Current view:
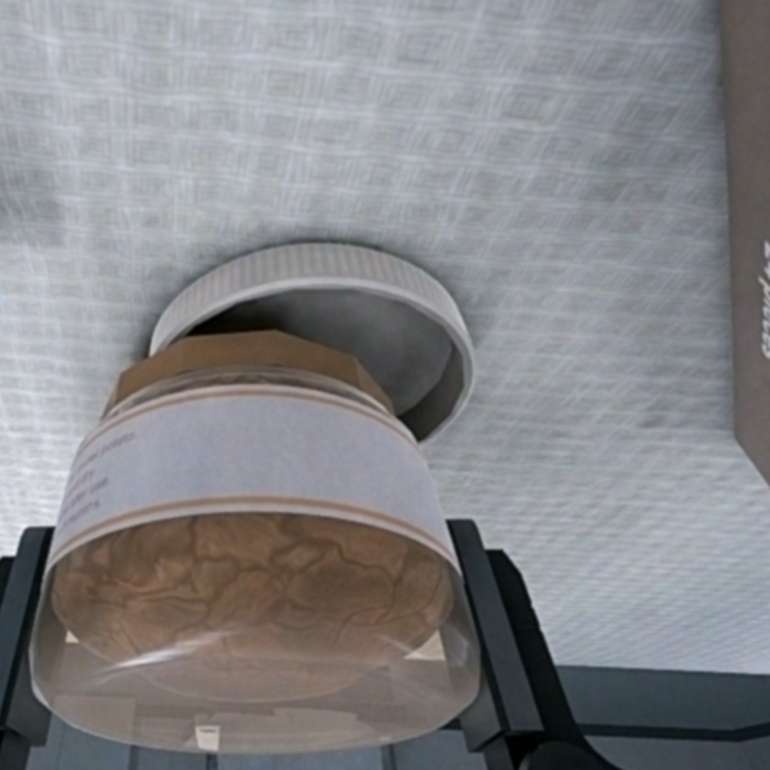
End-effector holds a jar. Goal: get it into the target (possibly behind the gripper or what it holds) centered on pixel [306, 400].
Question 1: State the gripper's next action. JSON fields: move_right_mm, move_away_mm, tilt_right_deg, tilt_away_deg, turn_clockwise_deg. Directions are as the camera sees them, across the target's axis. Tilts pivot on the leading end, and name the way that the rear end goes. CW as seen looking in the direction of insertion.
{"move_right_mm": 16.3, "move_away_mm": -7.5, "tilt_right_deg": -1, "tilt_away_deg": 3, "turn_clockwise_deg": 0}

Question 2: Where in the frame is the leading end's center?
(245, 433)

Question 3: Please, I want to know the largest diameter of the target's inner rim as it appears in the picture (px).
309

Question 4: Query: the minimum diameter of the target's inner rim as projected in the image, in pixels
187

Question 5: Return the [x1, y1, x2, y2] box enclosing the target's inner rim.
[156, 287, 464, 475]

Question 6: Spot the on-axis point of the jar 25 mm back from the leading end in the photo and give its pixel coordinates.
(247, 522)

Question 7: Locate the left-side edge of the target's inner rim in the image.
(158, 406)

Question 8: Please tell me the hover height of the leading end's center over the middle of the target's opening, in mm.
5

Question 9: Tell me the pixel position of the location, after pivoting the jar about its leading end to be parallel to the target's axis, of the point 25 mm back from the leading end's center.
(246, 524)

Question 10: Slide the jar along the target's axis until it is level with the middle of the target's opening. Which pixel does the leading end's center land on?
(245, 419)

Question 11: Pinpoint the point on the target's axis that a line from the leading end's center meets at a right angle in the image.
(308, 414)
